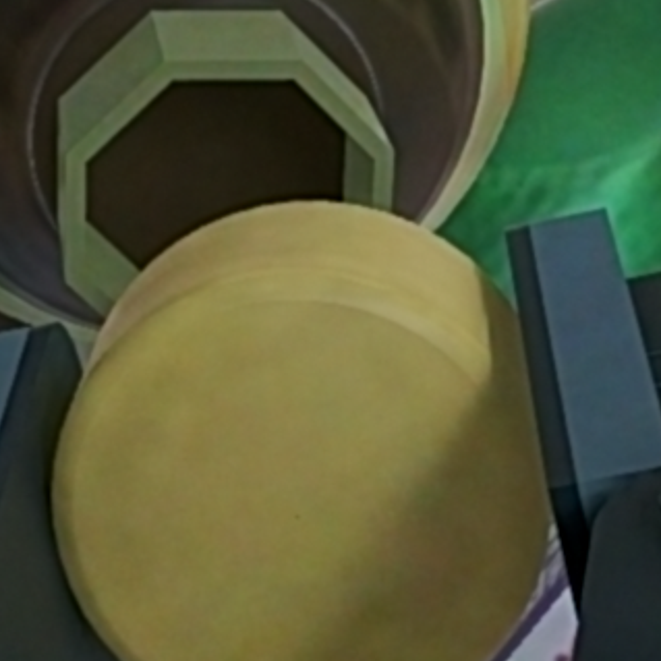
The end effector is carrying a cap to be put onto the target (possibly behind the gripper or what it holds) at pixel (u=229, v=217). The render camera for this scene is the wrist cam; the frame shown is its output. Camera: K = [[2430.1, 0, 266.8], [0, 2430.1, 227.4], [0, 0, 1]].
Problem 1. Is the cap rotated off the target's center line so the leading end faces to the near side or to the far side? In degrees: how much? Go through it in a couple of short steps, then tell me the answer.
Leading end at (316, 422)
10 mm back along its center line: (306, 475)
If it were straight, that would be at (338, 490)
The difference has a component of 21.6 px to the near side
At about 14.22 px/mm, that's 21.6 / 14.22 = 1.5 mm
Its back end leans asin(1.5 / 10) = 9° that way, so its leading end points to the far side
So: 9° to the far side

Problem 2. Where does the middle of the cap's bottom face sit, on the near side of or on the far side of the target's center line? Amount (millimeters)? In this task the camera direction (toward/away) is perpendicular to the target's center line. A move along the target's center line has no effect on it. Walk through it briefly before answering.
Leading end at (316, 422), target at (229, 217)
Gap along the axis ≈ 20.5 mm
Pushed straight on, it lands at (278, 303)
Its miss has a component of 96.8 px to the far side
Scale that way ≈ 12.56 px/mm
Offset = 96.8 / 12.56 = 7.7 mm
So: 7.7 mm to the far side
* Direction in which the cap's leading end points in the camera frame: [0.08, -0.26, 0.96]
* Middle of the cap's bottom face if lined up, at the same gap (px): (262, 327)
